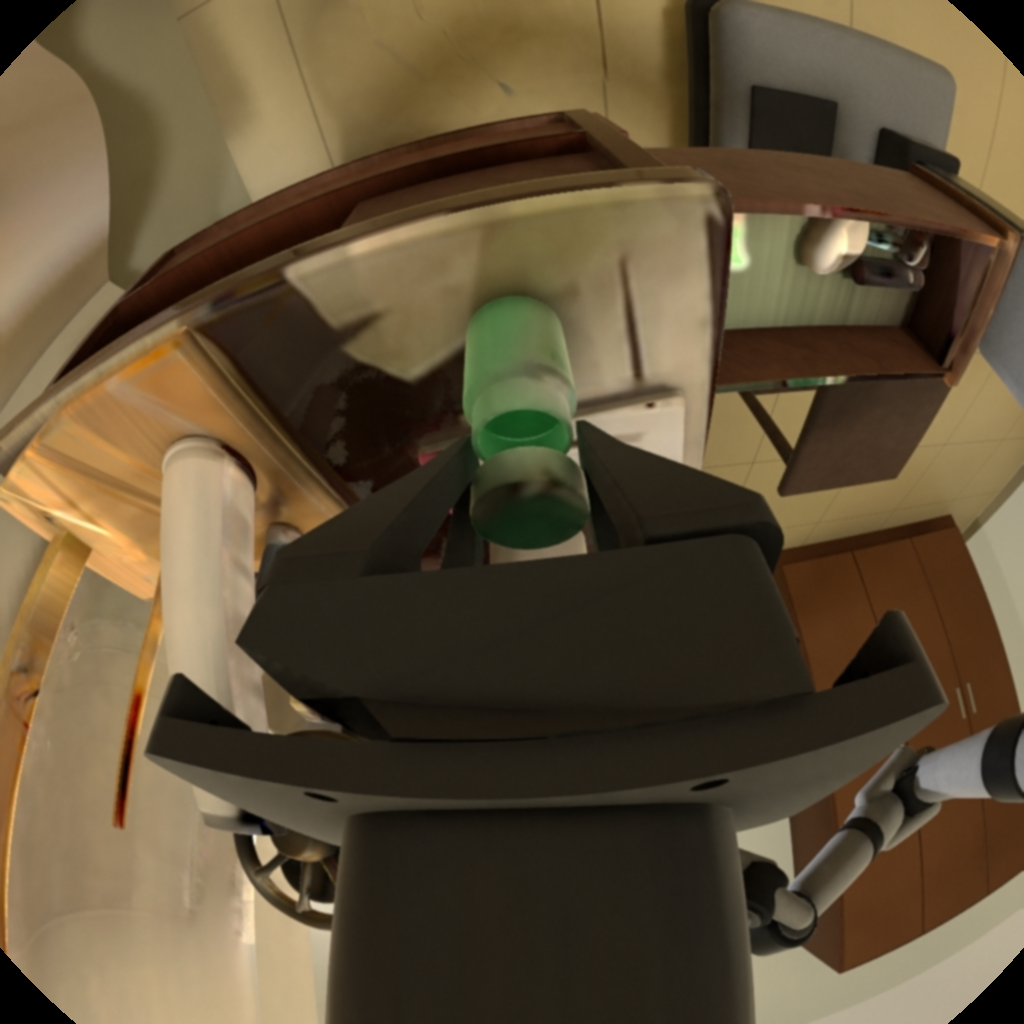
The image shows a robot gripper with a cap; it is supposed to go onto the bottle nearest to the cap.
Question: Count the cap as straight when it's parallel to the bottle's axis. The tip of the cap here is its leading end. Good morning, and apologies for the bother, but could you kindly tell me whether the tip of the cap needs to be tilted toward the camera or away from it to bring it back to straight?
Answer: Toward
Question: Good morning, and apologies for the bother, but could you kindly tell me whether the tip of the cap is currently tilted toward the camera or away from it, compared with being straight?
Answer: Away
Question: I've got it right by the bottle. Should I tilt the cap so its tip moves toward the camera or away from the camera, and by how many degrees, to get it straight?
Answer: Tip toward the camera, 3°
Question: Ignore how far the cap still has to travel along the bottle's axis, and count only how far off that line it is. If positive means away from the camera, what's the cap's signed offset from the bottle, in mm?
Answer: +12 mm
